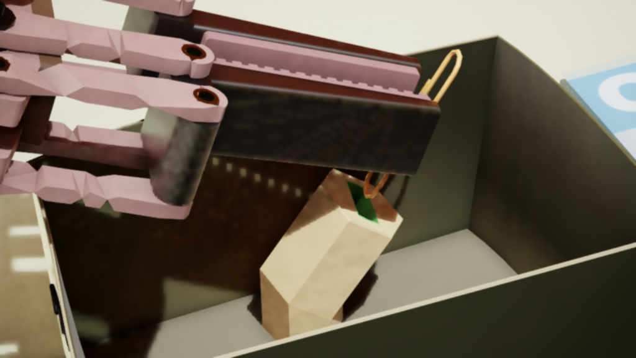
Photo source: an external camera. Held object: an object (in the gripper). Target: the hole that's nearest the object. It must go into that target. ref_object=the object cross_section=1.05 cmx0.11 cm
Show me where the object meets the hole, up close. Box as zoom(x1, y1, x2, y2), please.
zoom(310, 150, 410, 250)
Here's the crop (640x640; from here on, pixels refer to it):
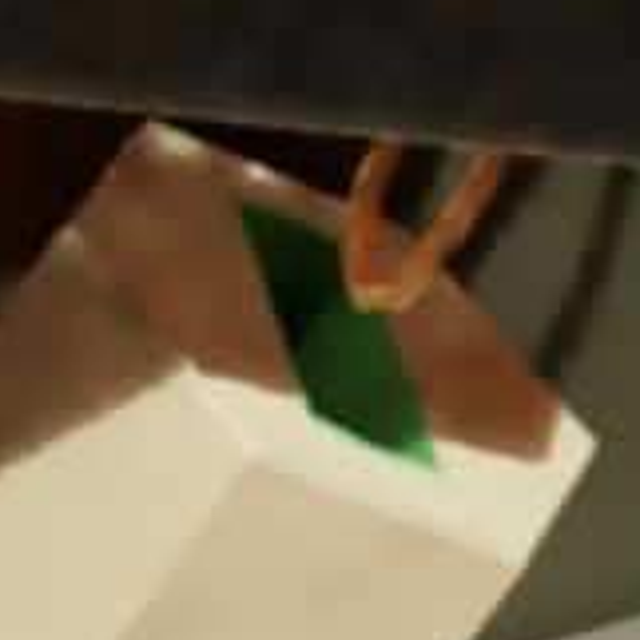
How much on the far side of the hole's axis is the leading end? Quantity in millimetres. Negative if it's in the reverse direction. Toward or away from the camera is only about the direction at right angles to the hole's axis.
-3.3
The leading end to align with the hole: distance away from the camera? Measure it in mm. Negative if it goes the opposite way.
+3.3
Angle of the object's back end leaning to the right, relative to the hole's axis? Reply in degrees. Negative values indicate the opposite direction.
-3
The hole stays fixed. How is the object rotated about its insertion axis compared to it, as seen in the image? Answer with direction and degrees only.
clockwise 4 degrees
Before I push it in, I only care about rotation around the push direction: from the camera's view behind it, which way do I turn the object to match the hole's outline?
Counterclockwise
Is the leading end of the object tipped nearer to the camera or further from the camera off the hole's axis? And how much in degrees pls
Further, 2°
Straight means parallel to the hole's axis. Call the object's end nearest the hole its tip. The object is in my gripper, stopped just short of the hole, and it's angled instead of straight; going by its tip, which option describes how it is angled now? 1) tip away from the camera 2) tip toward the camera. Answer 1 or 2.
1
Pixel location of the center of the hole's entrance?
[336, 334]
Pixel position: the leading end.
[352, 286]
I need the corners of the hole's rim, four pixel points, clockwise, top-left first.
[236, 198], [359, 249], [439, 473], [313, 421]
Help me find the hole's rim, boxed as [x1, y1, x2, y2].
[236, 198, 439, 473]
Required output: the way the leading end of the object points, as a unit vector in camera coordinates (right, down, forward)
[-0.48, 0.76, 0.44]
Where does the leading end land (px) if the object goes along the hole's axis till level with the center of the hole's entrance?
[304, 352]
